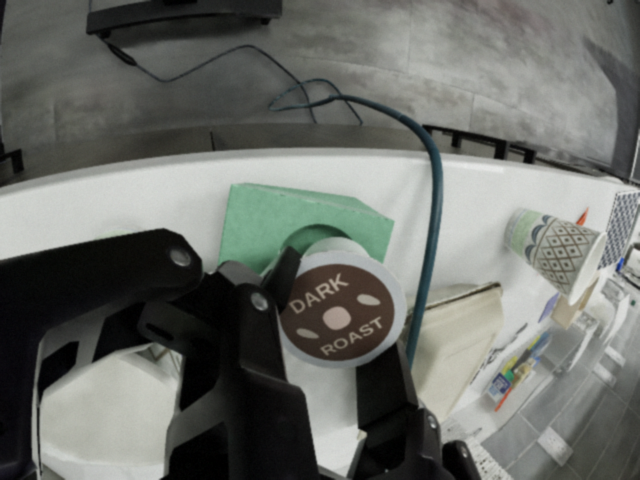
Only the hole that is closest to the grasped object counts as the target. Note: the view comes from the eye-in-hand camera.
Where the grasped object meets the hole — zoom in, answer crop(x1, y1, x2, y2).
crop(210, 150, 420, 360)
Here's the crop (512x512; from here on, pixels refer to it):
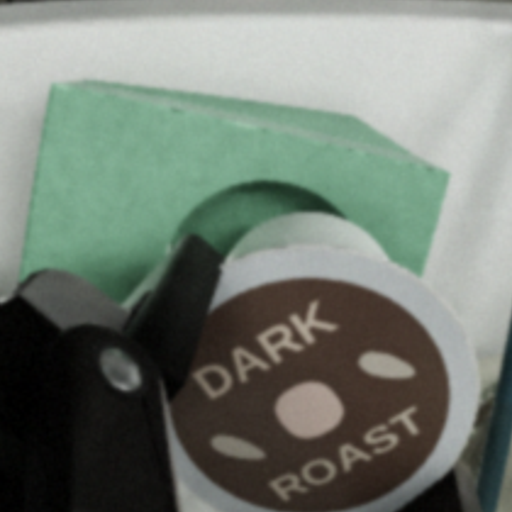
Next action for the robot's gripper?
Tilt the grasped object's back end 6° right and 3° toward the camera, pivoting on its leading end. Move the grasped object 7.9 mm left and 4.5 mm toward the camera. Then push it straight in.
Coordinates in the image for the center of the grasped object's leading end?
[307, 296]
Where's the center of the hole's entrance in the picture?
[265, 281]
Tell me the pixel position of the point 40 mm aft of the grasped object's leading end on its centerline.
[308, 395]
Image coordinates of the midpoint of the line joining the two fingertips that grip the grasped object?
[297, 384]
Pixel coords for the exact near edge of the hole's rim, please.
[242, 182]
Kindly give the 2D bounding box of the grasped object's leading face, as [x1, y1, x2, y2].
[218, 211, 395, 373]
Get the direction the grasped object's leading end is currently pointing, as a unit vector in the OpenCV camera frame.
[0.05, -0.28, 0.96]
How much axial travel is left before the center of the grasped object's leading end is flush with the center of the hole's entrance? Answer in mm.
2.3 mm
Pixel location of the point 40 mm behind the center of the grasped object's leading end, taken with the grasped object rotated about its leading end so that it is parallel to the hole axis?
[332, 377]
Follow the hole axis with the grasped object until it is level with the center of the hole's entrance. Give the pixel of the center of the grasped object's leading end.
[306, 293]
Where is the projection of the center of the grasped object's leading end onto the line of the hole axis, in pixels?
[265, 284]
